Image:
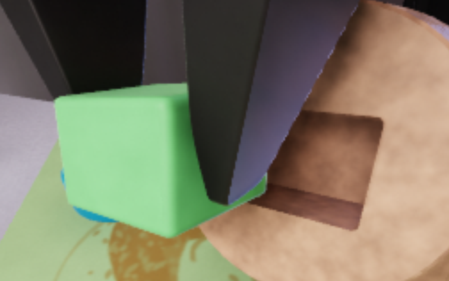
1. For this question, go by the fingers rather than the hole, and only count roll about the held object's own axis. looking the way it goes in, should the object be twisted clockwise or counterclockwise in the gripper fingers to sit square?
clockwise

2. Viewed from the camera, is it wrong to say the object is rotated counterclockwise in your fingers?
No

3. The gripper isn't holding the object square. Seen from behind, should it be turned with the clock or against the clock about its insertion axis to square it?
It should be turned with the clock.

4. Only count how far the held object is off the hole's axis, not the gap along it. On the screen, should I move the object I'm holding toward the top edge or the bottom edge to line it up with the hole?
bottom

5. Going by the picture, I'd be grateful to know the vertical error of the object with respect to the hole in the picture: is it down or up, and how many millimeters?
Up, 11.0 mm

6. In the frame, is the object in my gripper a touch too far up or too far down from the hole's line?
up

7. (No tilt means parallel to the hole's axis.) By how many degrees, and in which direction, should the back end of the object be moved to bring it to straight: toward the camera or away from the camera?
3°, toward the camera

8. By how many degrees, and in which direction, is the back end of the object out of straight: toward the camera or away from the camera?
3°, away from the camera

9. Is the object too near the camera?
No

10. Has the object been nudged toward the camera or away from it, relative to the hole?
Away from it

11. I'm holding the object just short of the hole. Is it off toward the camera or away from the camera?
It's off away from the camera.

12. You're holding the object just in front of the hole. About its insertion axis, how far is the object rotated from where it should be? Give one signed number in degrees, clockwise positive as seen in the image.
-4°

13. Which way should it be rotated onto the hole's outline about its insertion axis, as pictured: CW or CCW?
CW
